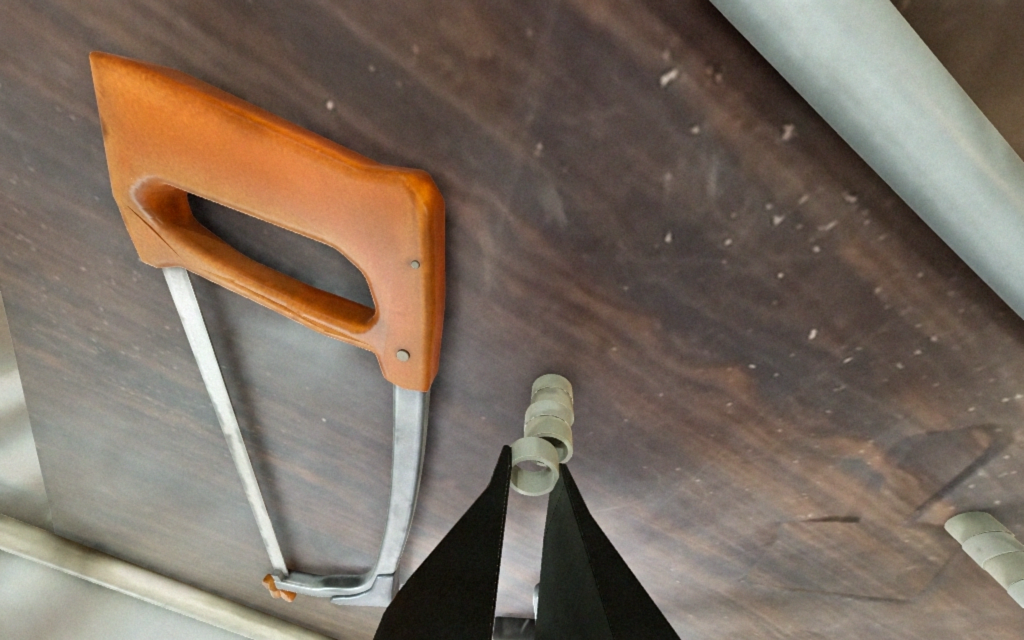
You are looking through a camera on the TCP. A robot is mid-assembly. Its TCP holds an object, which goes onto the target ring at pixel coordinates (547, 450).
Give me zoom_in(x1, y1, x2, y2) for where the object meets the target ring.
zoom_in(450, 400, 600, 550)
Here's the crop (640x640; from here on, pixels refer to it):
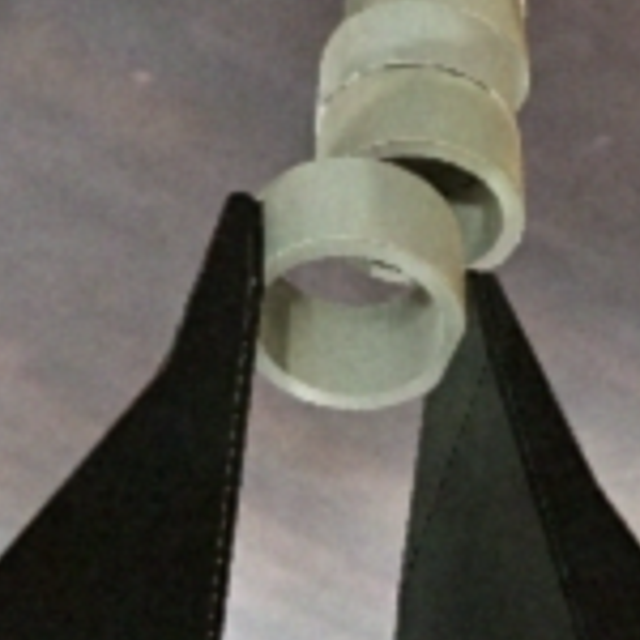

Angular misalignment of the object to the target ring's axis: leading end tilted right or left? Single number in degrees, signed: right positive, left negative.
-1

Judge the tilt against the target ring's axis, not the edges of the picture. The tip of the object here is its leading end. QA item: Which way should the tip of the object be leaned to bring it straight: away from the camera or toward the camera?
The tip should be leaned 6° toward the camera.

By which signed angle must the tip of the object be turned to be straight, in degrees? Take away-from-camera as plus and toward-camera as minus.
-6°

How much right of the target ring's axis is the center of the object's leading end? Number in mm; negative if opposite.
-6
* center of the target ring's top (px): (417, 216)
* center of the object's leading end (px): (352, 240)
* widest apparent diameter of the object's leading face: 216 px
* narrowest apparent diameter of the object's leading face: 164 px
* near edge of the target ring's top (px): (421, 140)
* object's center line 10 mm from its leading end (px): (349, 324)
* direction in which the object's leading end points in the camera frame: [0.09, -0.38, 0.92]
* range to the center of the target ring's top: 14.9 cm
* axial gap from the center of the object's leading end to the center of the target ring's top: 3 mm
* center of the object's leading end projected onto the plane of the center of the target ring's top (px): (353, 211)
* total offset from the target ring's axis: 6 mm
